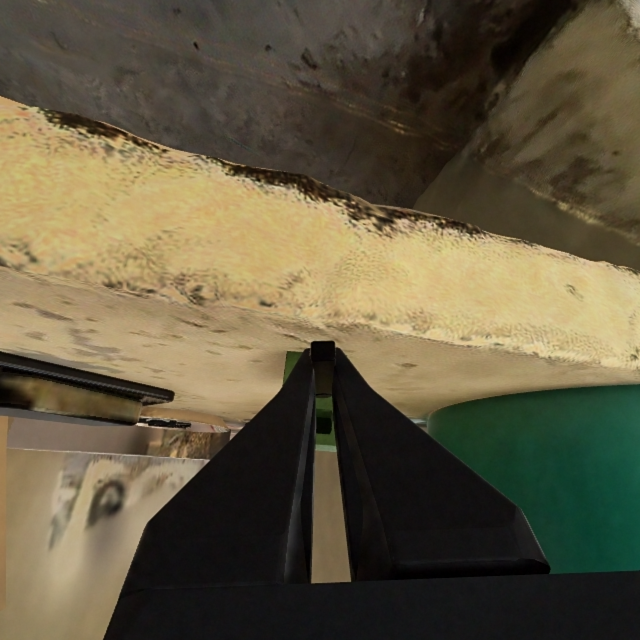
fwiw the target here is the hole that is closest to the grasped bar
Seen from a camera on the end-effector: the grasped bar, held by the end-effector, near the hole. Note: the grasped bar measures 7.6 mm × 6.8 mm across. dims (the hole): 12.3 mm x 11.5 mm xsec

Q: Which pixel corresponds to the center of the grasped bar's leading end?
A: (324, 390)

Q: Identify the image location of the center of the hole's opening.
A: (319, 421)

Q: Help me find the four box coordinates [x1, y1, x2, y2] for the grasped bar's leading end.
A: [315, 381, 333, 398]

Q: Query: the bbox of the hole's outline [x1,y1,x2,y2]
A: [305, 407, 333, 434]

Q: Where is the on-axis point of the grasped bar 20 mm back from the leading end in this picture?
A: (323, 376)

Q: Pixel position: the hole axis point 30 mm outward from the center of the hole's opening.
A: (318, 410)

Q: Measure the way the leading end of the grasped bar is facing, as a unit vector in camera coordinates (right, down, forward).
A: [0.02, 0.43, 0.90]

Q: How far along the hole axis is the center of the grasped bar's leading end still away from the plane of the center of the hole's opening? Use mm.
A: Unclear when looking along the axis: probably 22 to 40 mm. A look from the side would help.

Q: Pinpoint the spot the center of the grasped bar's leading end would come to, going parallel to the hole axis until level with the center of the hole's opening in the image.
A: (324, 404)

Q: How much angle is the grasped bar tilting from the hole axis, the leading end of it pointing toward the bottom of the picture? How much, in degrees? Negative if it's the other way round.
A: 1

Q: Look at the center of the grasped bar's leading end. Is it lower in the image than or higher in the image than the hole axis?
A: higher

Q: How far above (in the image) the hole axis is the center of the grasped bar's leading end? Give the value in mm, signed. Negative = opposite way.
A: 7.7

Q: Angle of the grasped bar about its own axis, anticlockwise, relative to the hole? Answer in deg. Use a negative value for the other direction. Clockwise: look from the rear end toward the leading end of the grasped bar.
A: 6

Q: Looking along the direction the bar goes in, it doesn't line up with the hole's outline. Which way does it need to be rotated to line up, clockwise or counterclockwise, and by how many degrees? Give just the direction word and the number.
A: clockwise 6

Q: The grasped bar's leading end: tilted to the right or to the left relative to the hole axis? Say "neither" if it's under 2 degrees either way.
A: neither

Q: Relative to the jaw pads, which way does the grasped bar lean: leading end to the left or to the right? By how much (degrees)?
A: 1 degree right

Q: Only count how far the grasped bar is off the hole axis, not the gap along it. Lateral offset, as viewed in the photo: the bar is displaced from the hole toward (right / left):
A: Right

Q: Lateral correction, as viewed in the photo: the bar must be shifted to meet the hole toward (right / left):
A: Left

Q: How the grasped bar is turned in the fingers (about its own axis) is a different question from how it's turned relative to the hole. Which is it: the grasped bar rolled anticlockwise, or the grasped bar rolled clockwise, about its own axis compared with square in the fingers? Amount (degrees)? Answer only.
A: 0 degrees

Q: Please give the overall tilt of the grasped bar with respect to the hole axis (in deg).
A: 1
